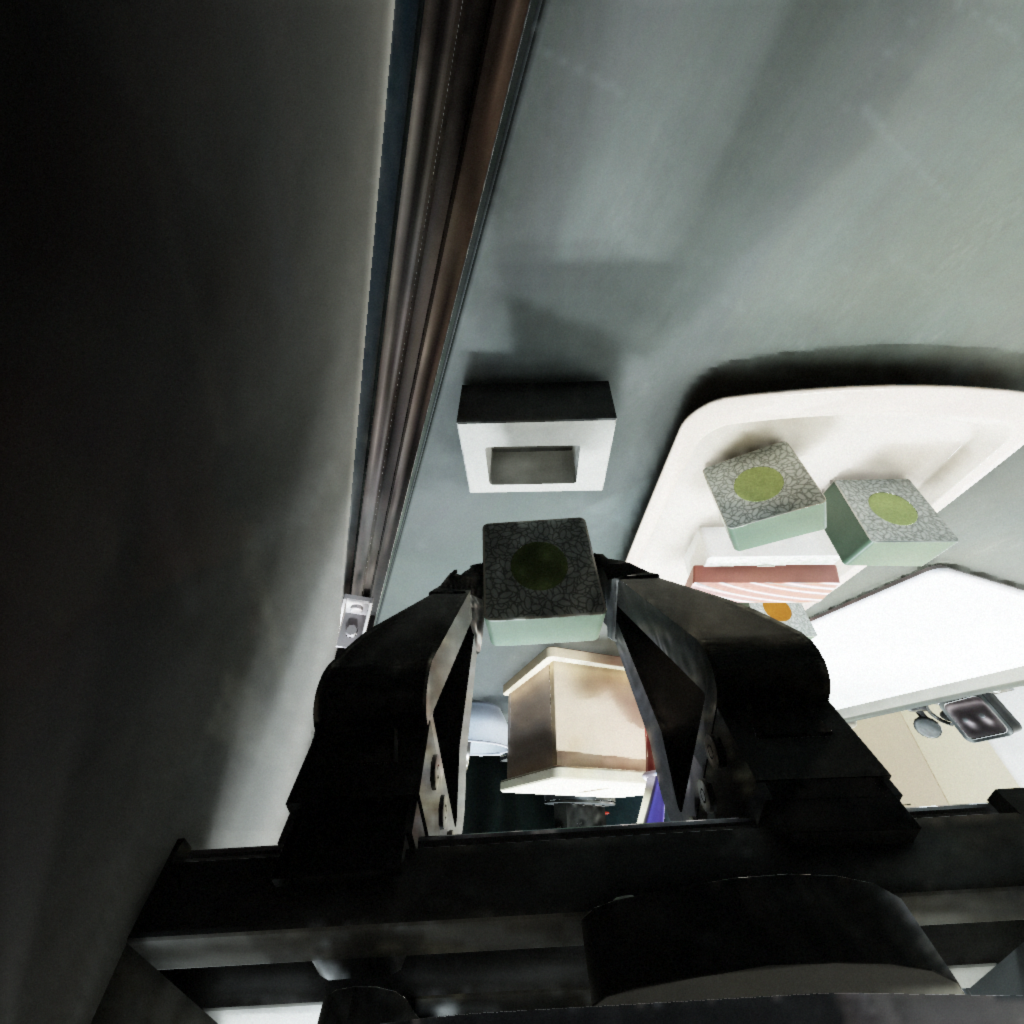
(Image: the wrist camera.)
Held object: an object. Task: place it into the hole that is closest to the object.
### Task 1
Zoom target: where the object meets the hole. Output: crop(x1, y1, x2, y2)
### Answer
crop(350, 390, 640, 680)
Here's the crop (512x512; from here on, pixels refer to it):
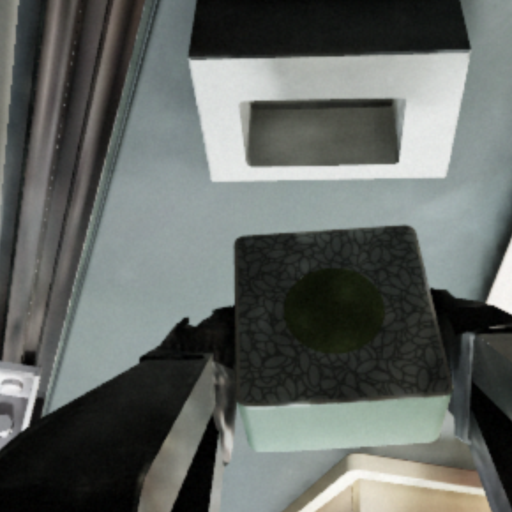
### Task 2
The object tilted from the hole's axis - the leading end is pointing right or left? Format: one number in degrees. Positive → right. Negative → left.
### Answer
-3.4
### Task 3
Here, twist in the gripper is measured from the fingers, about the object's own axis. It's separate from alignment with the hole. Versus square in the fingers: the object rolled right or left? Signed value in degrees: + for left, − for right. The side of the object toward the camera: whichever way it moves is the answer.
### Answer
1.2
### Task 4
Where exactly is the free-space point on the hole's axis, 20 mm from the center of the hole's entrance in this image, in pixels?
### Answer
(323, 198)
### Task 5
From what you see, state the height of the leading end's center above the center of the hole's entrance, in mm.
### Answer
34.1
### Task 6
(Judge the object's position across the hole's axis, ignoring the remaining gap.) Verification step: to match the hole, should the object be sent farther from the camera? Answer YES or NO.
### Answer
NO
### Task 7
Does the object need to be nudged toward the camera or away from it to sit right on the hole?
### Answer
Toward it
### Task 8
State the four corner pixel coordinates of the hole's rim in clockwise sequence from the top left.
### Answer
(238, 101), (406, 97), (398, 164), (246, 167)
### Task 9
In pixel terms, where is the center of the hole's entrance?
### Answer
(322, 134)
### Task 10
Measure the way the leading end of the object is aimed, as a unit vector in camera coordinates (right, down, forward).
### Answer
[-0.04, -0.79, 0.62]
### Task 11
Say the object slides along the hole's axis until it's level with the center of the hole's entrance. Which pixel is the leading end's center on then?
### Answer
(322, 141)
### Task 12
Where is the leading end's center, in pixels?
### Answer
(324, 257)
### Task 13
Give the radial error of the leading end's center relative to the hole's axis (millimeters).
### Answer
2.5
